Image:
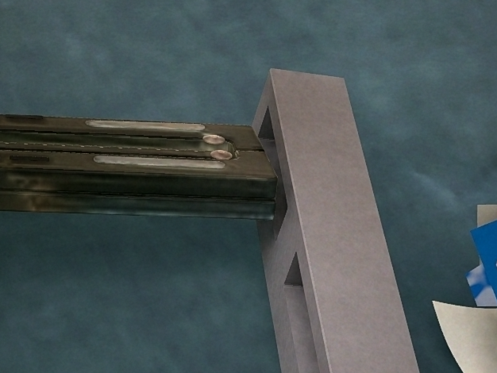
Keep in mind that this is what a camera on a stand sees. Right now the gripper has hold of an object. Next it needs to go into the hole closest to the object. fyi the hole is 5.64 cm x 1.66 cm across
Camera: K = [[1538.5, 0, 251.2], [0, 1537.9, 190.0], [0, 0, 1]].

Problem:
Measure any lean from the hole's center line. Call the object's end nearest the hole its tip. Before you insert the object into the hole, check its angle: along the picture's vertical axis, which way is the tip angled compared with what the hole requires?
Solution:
Up
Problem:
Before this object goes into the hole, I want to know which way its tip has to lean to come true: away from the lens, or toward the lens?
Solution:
Away from the lens
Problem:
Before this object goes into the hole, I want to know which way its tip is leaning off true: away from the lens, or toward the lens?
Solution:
Toward the lens
